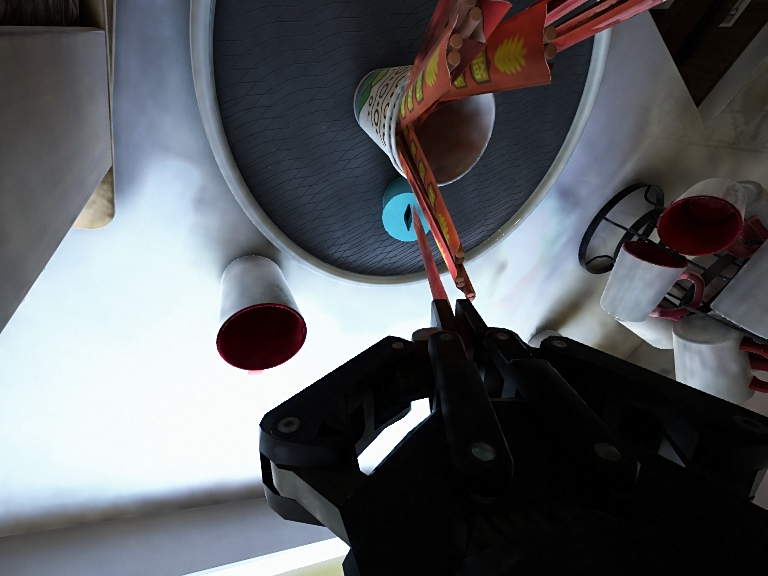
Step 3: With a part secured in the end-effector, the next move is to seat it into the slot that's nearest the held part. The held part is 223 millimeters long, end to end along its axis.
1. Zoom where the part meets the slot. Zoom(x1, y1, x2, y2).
zoom(360, 180, 460, 280)
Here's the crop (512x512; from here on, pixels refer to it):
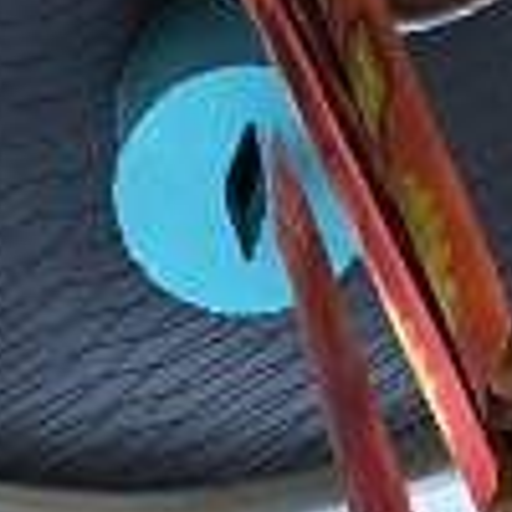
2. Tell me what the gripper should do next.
Tilt the part's back end 3° left and 3° to the far side, pivoting on its leading end. Shift the part 6 mm left and 3 mm to the far side. Then guide it straight in.
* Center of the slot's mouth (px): [245, 193]
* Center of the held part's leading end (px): [273, 183]
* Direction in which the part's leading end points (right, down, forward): [-0.01, -0.48, 0.88]
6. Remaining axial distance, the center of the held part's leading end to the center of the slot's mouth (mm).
Hard to tell from this far: roughly 0 to 18 mm. A closer look would settle it.
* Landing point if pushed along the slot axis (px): [272, 175]
